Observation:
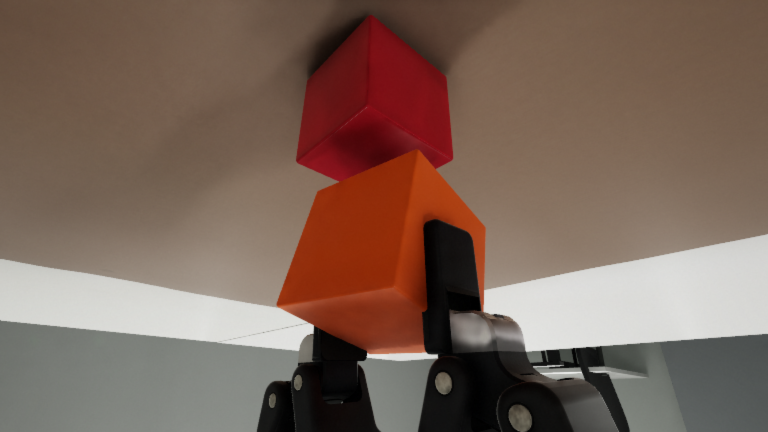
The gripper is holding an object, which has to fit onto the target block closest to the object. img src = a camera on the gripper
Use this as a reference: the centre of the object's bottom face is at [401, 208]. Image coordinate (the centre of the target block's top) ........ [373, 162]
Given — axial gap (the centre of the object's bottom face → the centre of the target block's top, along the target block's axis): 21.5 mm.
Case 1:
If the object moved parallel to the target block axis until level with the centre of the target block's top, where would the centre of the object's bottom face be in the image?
[400, 163]
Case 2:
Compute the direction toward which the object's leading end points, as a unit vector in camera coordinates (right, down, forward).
[0.18, -0.80, 0.57]
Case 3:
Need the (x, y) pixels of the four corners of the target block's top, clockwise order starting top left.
[293, 163], [366, 104], [455, 160], [378, 200]
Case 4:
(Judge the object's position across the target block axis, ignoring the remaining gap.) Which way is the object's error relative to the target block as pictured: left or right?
Right
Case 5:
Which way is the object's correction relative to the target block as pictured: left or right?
Left
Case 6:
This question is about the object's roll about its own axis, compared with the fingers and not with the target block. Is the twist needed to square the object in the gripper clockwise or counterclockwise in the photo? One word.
counterclockwise
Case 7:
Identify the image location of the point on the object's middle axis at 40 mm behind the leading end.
[383, 302]
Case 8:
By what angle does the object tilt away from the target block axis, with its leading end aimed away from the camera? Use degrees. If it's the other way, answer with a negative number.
9
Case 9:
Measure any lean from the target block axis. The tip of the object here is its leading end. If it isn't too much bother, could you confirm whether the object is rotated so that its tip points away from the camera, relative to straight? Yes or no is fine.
Yes
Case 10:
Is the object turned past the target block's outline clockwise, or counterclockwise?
clockwise
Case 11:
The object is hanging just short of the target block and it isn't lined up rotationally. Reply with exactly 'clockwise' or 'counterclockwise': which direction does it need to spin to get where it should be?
counterclockwise
